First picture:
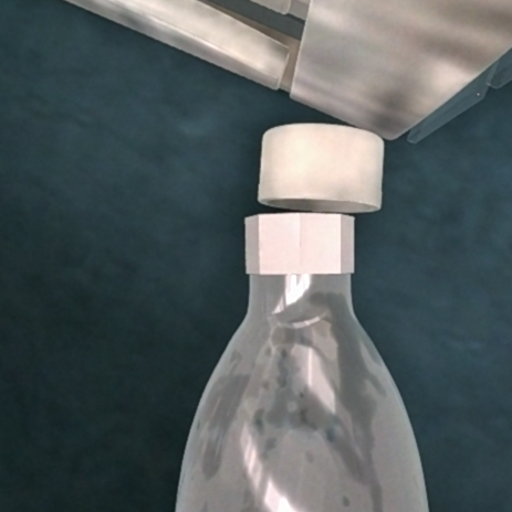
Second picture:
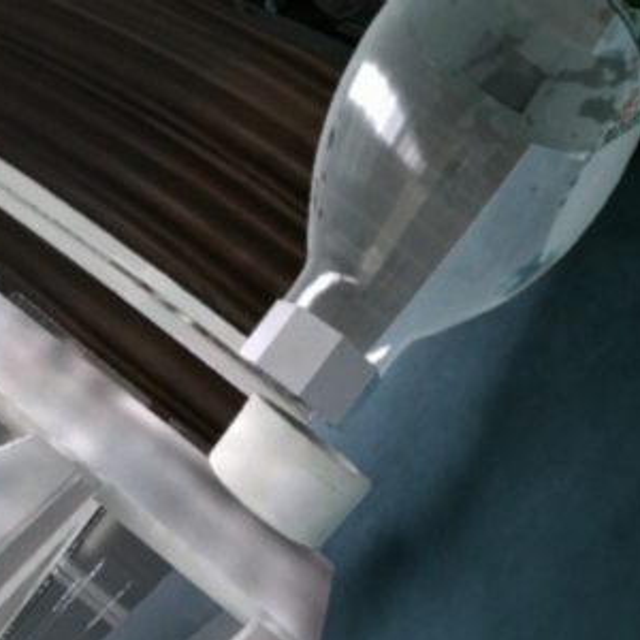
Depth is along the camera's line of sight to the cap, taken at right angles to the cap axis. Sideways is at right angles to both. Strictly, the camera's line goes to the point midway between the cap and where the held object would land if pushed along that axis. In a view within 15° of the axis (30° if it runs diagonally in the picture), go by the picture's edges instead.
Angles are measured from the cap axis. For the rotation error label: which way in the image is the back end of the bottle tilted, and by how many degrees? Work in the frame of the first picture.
Right, 4°
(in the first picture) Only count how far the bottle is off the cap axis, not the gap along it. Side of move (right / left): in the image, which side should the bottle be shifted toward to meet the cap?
Right
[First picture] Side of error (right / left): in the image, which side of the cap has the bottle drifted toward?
Left
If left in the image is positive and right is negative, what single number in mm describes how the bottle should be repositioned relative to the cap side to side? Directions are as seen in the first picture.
-4.8 mm
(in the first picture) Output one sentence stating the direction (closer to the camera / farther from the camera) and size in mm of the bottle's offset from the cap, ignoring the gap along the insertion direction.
The bottle is 10.4 mm closer to the camera.
